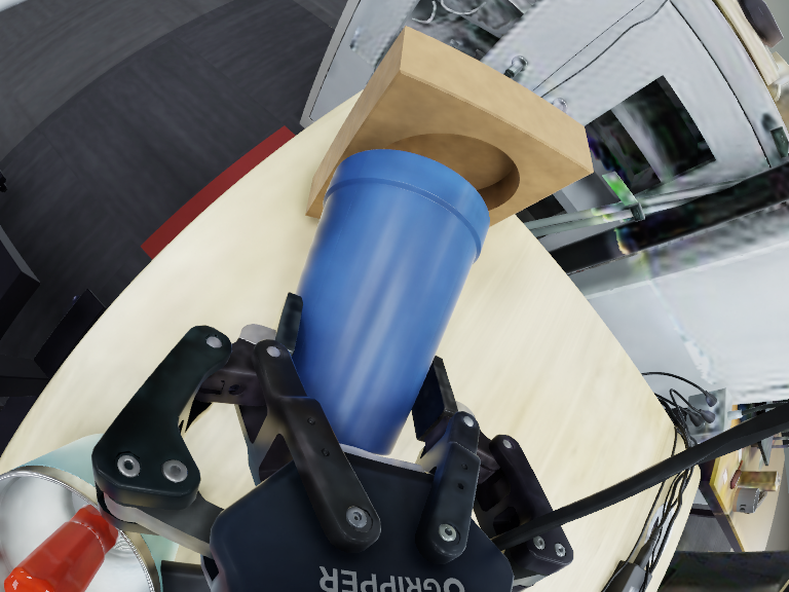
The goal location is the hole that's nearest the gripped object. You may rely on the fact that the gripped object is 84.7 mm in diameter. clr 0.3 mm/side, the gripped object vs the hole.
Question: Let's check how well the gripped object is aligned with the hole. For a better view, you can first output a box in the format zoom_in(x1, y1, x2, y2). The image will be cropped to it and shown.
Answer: zoom_in(220, 50, 660, 490)
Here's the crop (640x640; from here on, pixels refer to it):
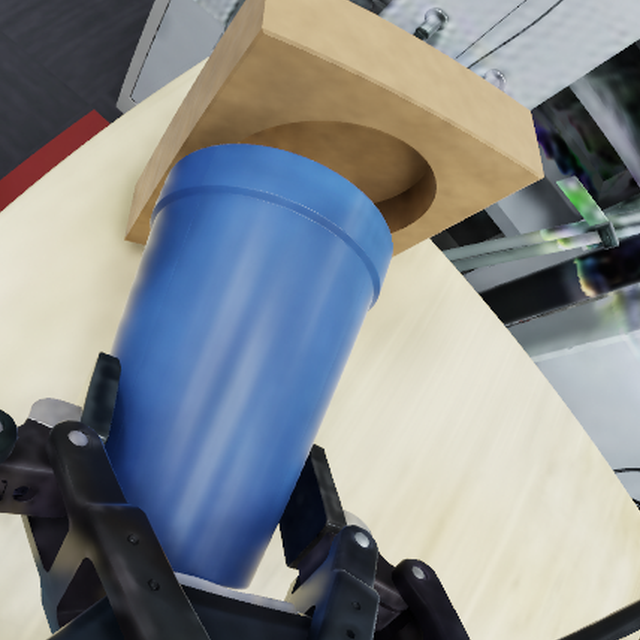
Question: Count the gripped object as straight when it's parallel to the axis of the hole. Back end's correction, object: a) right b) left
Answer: a
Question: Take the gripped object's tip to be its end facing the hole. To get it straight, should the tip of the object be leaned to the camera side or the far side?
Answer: Lean it 6° to the camera side.
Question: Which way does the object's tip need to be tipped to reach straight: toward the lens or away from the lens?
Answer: Toward the lens, by 6°.
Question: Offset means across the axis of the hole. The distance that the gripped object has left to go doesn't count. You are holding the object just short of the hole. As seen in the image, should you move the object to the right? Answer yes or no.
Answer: Yes
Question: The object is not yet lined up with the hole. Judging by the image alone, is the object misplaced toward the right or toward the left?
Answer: Toward the left
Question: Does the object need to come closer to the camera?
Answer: No.
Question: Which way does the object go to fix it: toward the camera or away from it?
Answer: Away from the camera, 8.0 mm.
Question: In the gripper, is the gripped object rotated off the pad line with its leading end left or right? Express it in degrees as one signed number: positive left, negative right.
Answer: -1
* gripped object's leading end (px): (276, 227)
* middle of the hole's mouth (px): (325, 191)
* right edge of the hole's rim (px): (434, 201)
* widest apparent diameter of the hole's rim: 221 px
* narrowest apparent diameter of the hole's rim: 121 px
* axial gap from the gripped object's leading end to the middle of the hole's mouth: 21.8 mm
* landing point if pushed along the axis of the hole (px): (280, 177)
